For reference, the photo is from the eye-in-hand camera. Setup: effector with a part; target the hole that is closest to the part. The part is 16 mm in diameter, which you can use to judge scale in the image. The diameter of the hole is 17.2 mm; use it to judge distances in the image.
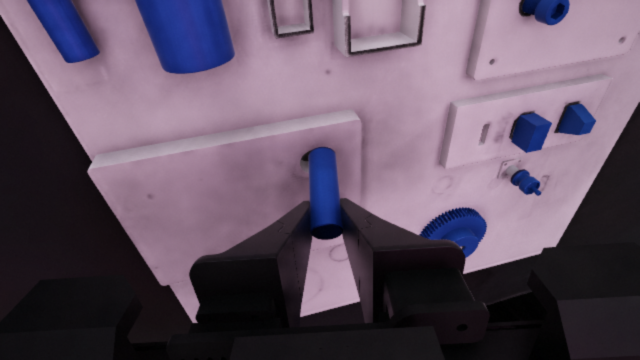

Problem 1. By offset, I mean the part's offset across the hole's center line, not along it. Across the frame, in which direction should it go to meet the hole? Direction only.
left

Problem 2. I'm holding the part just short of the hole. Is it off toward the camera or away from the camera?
It's off toward the camera.

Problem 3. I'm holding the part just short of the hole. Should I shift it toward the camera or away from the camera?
I should shift it away from the camera.

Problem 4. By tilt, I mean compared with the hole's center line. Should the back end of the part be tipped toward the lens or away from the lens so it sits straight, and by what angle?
Toward the lens, 11°

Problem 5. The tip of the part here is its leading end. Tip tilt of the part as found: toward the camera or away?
As found, the tip is tilted 11° toward the camera.

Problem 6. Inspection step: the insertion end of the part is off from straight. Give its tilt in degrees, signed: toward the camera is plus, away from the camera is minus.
11°

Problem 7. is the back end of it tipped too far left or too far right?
left

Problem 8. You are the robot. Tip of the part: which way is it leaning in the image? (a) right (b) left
a

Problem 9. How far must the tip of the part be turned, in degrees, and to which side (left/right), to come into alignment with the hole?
15 degrees, left
